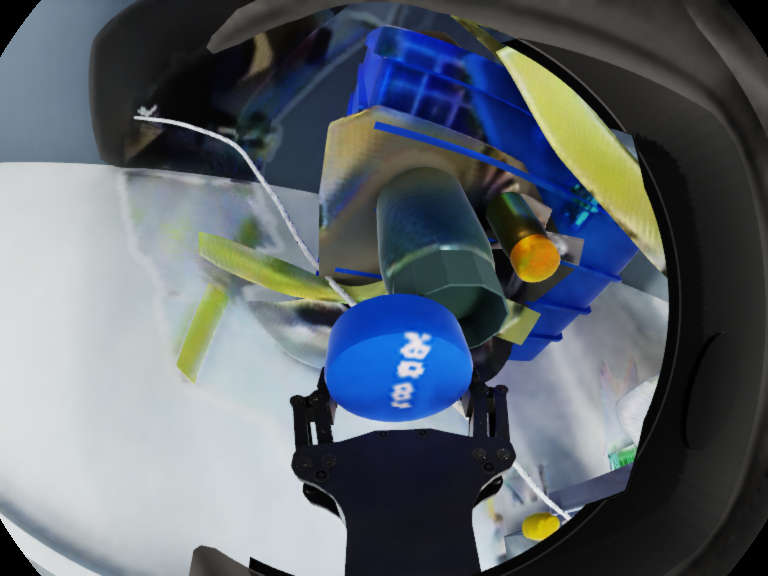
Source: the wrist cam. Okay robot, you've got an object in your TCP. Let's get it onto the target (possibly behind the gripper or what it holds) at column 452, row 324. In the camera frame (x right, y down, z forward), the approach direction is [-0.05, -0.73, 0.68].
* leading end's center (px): (395, 347)
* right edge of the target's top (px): (509, 314)
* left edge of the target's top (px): (394, 334)
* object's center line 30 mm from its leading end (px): (399, 391)
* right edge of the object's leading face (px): (462, 335)
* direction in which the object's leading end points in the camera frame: [-0.03, -0.56, 0.83]
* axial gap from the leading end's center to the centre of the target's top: 9.1 mm
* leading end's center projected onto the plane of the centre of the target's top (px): (394, 334)

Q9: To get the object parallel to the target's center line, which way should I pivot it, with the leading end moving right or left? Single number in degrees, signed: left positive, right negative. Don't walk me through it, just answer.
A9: -1

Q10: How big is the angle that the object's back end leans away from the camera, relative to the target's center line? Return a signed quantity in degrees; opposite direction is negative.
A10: -13
